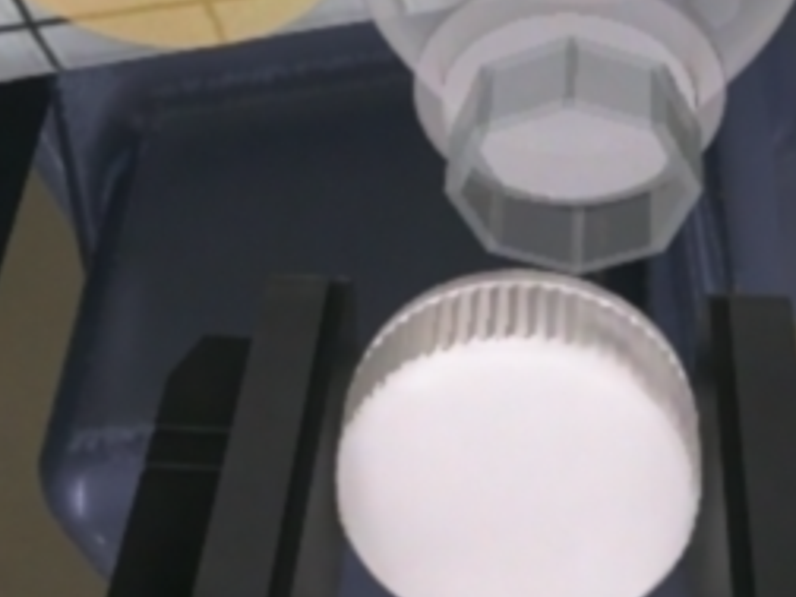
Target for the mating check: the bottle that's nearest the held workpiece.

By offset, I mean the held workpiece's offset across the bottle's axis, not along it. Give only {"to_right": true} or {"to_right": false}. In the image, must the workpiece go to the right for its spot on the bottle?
{"to_right": true}

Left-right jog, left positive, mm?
-4 mm

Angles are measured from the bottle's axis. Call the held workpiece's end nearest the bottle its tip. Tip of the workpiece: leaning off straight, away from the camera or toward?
Away

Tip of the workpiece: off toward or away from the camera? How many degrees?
Away, 21°

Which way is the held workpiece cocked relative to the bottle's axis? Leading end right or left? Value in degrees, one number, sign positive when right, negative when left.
0

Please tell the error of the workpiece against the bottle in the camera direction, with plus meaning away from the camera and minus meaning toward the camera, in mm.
-2 mm
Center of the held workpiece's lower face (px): (521, 419)
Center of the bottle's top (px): (573, 190)
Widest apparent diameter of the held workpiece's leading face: 345 px
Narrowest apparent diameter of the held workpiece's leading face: 289 px
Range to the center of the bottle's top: 17.5 cm
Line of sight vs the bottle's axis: 46°
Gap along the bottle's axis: 29 mm
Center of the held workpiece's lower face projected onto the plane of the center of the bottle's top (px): (535, 174)
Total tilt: 21°
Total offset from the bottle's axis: 4 mm
